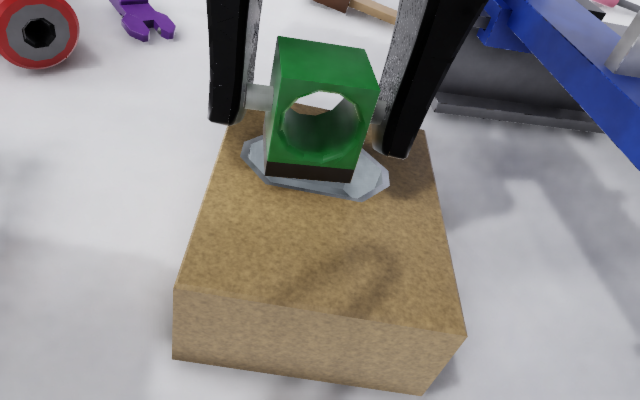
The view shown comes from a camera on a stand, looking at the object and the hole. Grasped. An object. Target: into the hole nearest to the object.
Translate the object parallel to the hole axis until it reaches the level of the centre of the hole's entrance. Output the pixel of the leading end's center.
[302, 166]
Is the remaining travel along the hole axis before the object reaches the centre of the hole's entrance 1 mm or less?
No
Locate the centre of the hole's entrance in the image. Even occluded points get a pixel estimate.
[316, 163]
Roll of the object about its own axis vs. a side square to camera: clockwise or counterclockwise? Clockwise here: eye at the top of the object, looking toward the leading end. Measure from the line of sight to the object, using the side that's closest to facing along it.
Counterclockwise
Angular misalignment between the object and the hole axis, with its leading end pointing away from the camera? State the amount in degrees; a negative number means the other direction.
-1
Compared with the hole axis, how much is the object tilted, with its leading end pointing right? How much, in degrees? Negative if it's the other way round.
0
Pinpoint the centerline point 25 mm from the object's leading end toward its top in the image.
[324, 71]
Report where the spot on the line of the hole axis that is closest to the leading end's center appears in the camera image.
[319, 153]
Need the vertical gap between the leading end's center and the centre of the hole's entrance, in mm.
3.6 mm
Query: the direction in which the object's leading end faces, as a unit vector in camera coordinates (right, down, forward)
[-0.21, 0.73, 0.65]
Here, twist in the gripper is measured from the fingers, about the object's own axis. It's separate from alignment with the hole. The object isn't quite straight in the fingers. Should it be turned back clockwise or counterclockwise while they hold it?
It should be turned back clockwise, 9 degrees.
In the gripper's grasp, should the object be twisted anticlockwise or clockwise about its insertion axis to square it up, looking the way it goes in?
Clockwise
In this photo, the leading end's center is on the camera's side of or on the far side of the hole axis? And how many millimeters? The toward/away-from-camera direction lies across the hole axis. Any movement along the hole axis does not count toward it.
Camera's side, 2.8 mm
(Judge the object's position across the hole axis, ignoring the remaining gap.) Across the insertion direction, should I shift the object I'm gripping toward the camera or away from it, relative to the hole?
I should shift it away from the camera.
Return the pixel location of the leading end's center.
[304, 156]
